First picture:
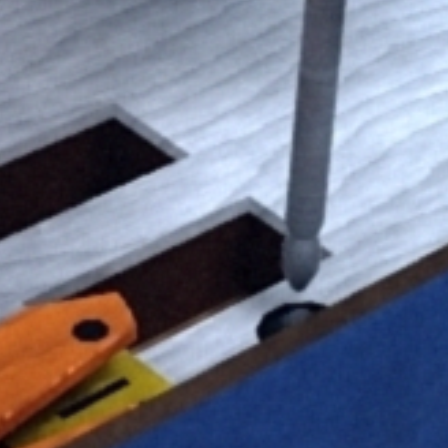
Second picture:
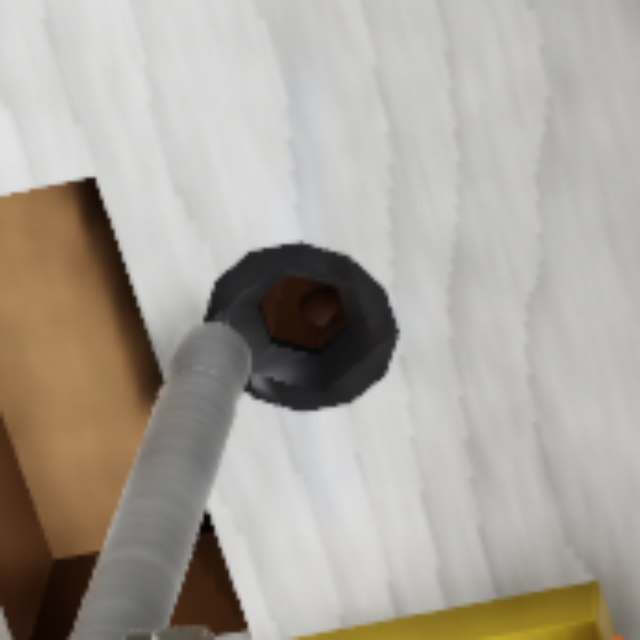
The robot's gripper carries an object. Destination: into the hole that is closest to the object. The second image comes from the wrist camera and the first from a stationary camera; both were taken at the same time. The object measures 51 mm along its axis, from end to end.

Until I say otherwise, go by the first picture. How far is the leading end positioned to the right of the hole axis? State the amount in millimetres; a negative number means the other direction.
-1.0

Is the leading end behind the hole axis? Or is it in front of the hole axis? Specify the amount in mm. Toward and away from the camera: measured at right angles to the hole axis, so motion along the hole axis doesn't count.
3.8 mm behind

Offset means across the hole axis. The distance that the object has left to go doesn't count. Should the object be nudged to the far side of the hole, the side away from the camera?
No

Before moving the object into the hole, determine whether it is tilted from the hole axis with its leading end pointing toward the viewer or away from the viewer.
toward

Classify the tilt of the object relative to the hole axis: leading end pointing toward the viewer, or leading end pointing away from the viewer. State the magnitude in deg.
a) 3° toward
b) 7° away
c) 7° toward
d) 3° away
a

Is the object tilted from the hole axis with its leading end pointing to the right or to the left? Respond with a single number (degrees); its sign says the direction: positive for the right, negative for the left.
-2

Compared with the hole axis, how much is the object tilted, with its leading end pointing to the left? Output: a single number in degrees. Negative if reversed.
+2
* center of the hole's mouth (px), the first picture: [306, 332]
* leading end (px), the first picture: [298, 288]
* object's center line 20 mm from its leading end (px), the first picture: [314, 117]
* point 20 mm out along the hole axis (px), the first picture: [314, 167]
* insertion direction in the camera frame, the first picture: [-0.08, 0.88, 0.46]
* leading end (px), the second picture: [221, 335]
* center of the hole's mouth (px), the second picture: [300, 327]
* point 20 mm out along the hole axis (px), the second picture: [257, 537]
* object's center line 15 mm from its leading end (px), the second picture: [173, 473]
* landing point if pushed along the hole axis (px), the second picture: [227, 310]
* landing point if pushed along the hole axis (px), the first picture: [297, 308]

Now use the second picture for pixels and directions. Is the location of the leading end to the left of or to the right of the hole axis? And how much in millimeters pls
3.9 mm left

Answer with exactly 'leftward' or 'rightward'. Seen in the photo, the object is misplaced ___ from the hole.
leftward
